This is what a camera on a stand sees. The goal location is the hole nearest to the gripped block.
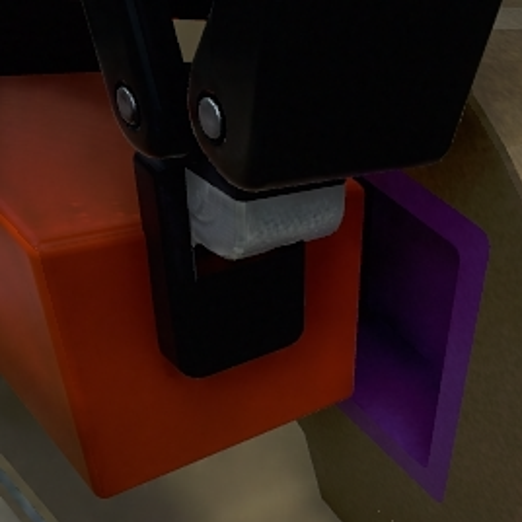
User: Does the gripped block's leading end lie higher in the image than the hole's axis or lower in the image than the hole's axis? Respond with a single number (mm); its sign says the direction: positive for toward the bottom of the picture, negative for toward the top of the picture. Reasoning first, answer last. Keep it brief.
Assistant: Leading end at (287, 239), hole at (355, 301)
Gap along the axis ≈ 1.3 mm
Pushed straight in, it lands at (293, 237)
Its miss has a component of 77.7 px toward the top of the picture
Scale that way ≈ 4.95 px/mm
Offset = 77.7 / 4.95 = 15.7 mm
Final answer: -15.7

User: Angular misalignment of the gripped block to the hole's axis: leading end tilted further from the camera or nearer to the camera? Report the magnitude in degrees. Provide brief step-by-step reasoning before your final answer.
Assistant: If it were straight, the gripped block would be seen about 64° from end-on
It's seen about 64° from end-on
Its rear end leans 64 - 64 = 0°
Final answer: 0°

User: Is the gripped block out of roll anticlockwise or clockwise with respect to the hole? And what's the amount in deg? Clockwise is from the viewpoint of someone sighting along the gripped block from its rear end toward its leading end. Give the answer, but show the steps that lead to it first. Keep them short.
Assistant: Across its leading end, its midline runs from (284, 120) to (289, 334)
Matched to the hole, that would run from (283, 119) to (291, 335)
So it's rolled about 1° clockwise
Final answer: clockwise, 1°

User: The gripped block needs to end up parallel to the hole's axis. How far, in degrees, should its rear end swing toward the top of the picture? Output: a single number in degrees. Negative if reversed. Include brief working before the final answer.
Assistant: Leading end at (287, 239)
30 mm back along its center line: (134, 275)
If it were straight, that would be at (133, 274)
The difference has a component of 1.2 px toward the bottom of the picture
At about 5.81 px/mm, that's 1.2 / 5.81 = 0.2 mm
Its rear end leans asin(0.2 / 30) = 0° that way
Final answer: 0

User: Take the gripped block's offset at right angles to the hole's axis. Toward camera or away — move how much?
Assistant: 15.4 mm toward the camera.

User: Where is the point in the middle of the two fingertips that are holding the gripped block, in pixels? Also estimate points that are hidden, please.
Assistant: (150, 281)
